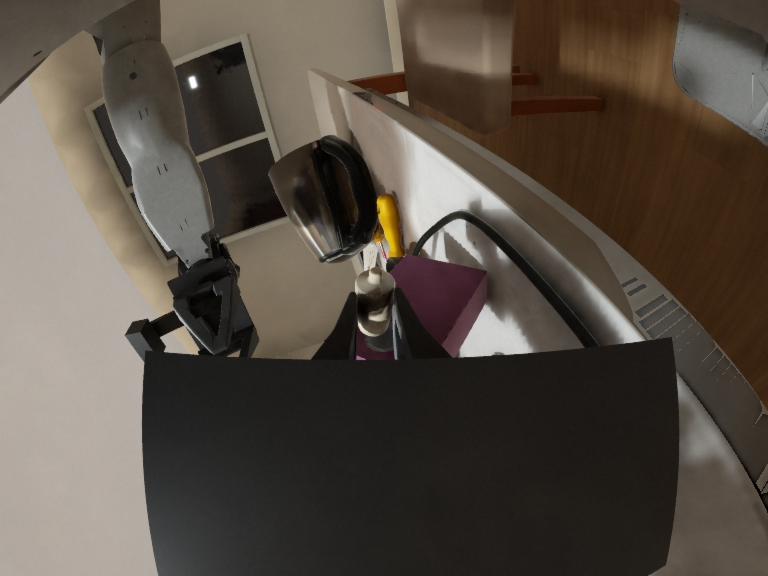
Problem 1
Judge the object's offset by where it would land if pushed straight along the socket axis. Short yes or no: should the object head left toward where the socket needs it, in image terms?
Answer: No

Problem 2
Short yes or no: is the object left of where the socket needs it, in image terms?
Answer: Yes

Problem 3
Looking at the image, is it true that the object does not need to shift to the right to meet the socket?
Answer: No

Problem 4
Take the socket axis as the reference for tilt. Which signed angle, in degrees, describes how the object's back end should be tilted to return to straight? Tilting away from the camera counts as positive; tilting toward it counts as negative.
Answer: +10.3°

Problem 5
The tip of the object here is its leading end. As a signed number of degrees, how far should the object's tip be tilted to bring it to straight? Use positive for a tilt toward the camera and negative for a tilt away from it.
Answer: +10.3°

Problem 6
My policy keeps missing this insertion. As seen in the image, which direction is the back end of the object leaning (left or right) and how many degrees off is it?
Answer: Right, 11.0 degrees

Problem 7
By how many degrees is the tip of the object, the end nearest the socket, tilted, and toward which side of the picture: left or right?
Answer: 11.0° to the left
